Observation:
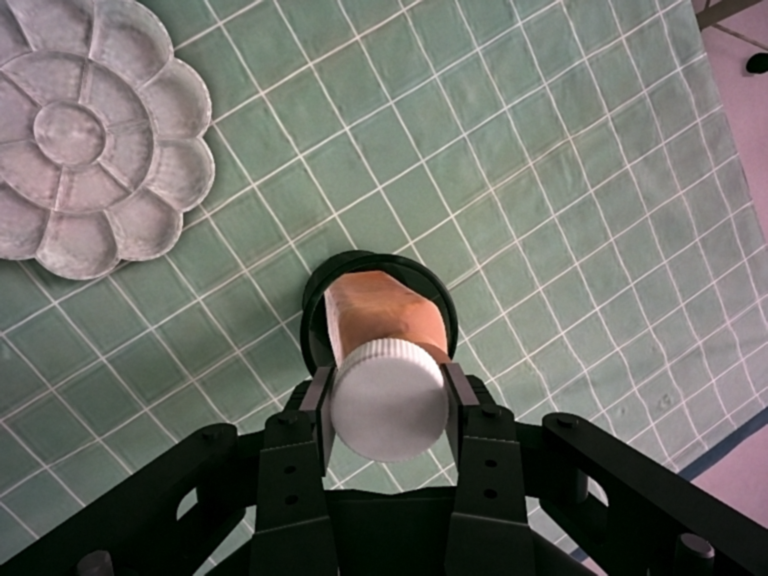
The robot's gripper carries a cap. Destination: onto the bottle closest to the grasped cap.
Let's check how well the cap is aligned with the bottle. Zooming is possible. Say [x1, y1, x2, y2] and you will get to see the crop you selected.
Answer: [220, 230, 500, 510]
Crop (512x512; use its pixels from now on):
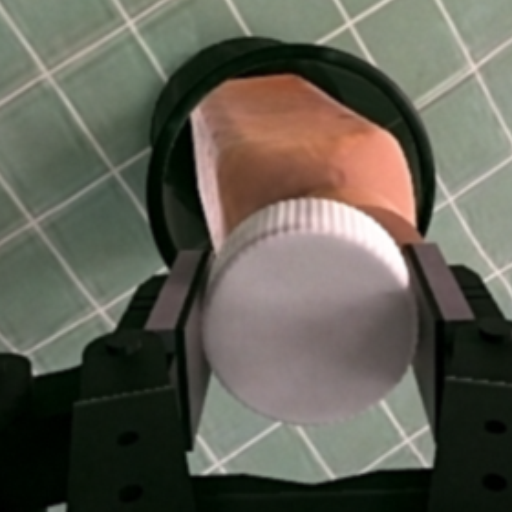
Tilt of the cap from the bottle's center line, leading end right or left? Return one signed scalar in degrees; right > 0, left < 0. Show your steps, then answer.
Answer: Leading end at (308, 293)
10 mm back along its center line: (309, 316)
If it were straight, that would be at (320, 314)
The difference has a component of 10.5 px left
At about 5.13 px/mm, that's 10.5 / 5.13 = 2.0 mm
Its tail end leans asin(2.0 / 10) = 12° that way, so its leading end points right
Answer: 12
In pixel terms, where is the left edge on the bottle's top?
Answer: (276, 289)
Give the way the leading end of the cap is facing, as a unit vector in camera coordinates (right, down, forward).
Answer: [0.00, -0.20, 0.98]
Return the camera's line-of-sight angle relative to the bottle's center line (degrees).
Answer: 28 degrees
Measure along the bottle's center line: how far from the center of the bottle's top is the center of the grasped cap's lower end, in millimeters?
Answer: 6.0 mm
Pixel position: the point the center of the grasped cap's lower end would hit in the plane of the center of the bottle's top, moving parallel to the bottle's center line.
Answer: (302, 281)
